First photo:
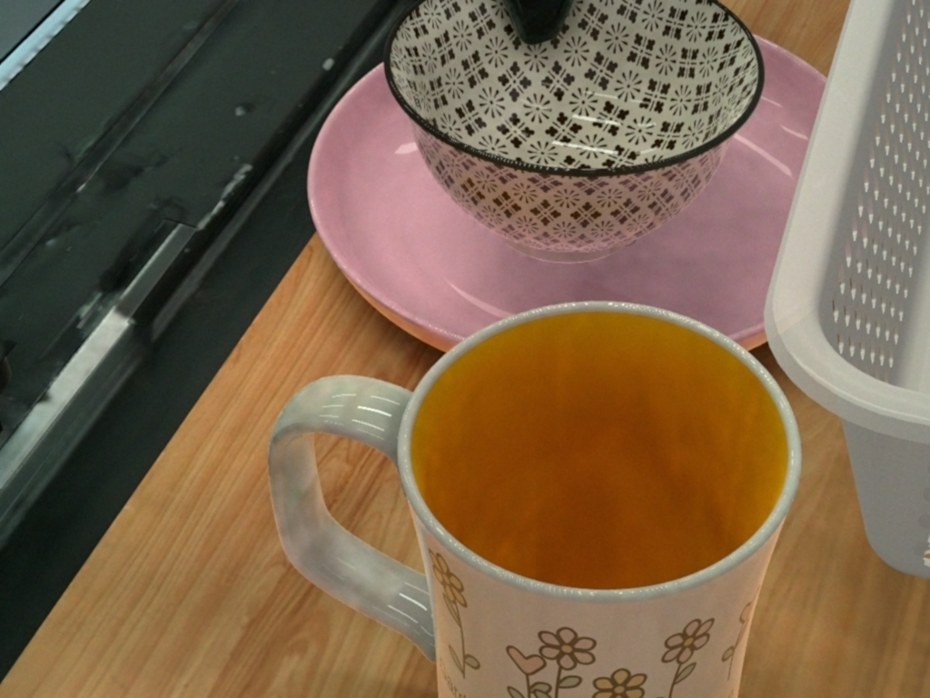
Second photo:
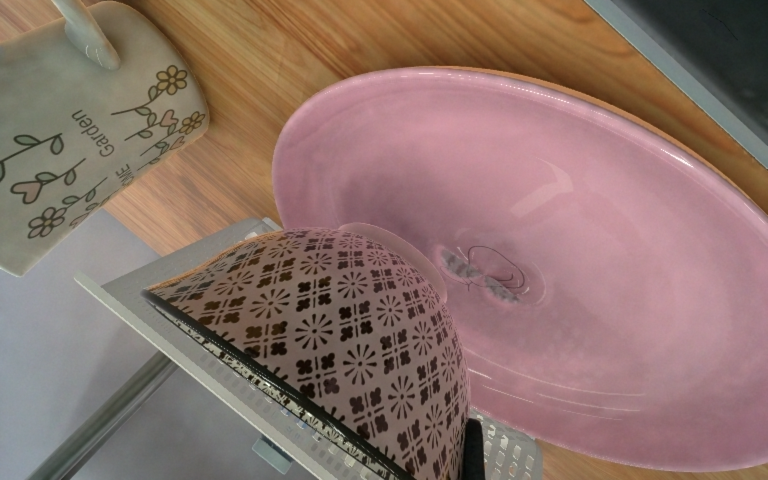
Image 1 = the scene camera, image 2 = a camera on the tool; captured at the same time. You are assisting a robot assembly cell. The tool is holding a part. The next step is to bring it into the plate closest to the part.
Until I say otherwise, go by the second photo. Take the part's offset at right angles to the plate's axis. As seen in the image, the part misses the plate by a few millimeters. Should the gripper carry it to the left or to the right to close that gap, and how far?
To the right, 34.3 mm
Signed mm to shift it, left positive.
-34.3 mm
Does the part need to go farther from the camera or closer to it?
Farther from the camera, by 6.6 mm.
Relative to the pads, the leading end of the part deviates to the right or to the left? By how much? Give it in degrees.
19 degrees right
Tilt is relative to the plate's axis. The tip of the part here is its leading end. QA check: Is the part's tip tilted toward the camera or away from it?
The tip is tilted 2° toward the camera.
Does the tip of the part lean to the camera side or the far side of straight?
It leans to the camera side, by 2°.
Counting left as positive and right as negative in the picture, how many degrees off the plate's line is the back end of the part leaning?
-2°
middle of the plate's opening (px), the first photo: (591, 160)
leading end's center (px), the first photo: (563, 214)
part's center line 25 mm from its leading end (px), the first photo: (567, 153)
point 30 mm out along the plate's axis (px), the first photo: (592, 89)
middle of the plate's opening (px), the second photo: (461, 315)
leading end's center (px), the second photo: (389, 267)
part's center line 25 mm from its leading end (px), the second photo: (355, 318)
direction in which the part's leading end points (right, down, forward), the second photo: [0.52, -0.71, 0.47]
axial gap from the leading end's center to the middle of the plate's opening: 3.7 mm
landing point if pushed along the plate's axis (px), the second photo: (394, 261)
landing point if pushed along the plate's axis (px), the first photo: (563, 222)
